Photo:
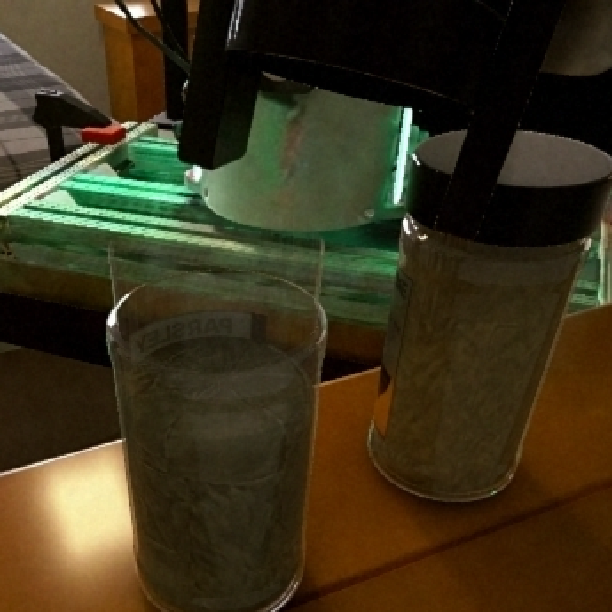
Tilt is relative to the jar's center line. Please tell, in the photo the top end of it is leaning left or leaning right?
right
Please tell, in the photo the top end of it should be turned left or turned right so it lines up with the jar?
left
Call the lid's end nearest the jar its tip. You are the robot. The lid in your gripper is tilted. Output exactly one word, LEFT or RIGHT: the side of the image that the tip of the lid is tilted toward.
LEFT
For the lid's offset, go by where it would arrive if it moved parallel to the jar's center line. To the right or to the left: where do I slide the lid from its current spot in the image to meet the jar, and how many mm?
To the left, 23 mm
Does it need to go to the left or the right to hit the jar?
left
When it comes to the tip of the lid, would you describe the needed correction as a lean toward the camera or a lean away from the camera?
Away
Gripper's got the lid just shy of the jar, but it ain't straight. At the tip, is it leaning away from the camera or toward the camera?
Toward
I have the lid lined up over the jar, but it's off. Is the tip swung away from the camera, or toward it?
Toward the camera.
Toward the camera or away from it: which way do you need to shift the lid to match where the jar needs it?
Toward
